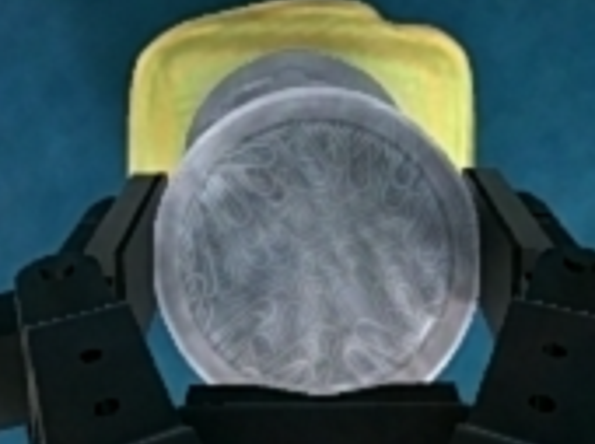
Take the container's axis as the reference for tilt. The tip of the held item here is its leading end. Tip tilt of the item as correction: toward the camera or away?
As correction, the tip should be tilted 8.5° toward the camera.
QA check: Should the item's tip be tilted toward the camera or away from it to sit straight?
The tip should be tilted 8.5° toward the camera.
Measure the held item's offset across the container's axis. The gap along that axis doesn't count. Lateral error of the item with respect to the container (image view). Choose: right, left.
Right
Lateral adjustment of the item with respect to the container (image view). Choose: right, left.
Left
